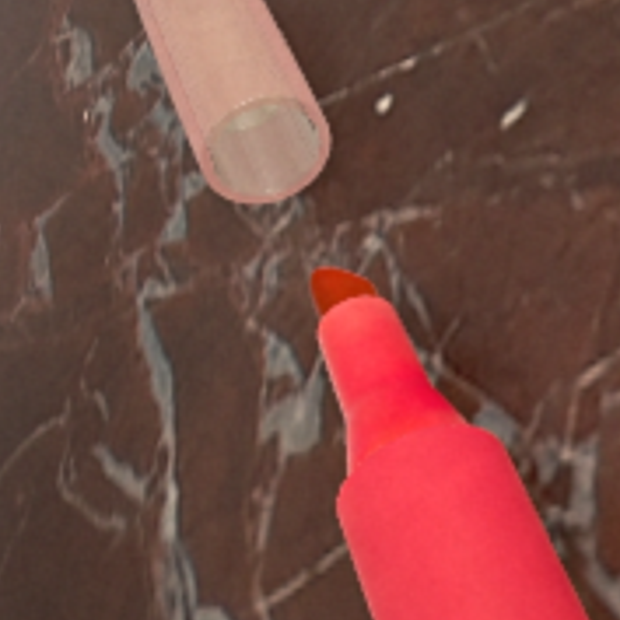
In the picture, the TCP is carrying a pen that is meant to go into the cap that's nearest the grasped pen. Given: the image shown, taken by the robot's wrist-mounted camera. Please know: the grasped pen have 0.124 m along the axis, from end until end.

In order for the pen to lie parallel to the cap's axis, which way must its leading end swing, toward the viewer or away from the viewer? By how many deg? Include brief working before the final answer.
If it were straight, the pen would be seen about 47° from end-on
It's seen about 45° from end-on
Its tail end leans 47 - 45 = 2° toward the viewer, so its leading end points away from the viewer
Final answer: Toward, 2°
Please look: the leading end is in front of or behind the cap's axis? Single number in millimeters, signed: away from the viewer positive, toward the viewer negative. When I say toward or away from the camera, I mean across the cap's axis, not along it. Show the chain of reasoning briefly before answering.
Leading end at (336, 276), cap at (267, 152)
Gap along the axis ≈ 19.6 mm
Pushed straight in, it lands at (280, 155)
Its miss has a component of 8.1 px away from the viewer
Scale that way ≈ 7.25 px/mm
Offset = 8.1 / 7.25 = 1.1 mm
Final answer: 1.1
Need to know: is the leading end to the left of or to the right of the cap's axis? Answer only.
Right
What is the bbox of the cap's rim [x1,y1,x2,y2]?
[214, 108, 318, 194]
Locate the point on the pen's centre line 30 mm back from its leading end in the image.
(437, 520)
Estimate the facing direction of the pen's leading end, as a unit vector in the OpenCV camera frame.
[-0.34, -0.67, 0.66]
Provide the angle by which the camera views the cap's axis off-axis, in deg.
40°
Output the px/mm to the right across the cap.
9.4
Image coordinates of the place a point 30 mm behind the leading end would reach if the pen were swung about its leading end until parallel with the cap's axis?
(449, 522)
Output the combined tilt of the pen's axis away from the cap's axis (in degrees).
3°
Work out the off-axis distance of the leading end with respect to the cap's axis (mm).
1.6 mm
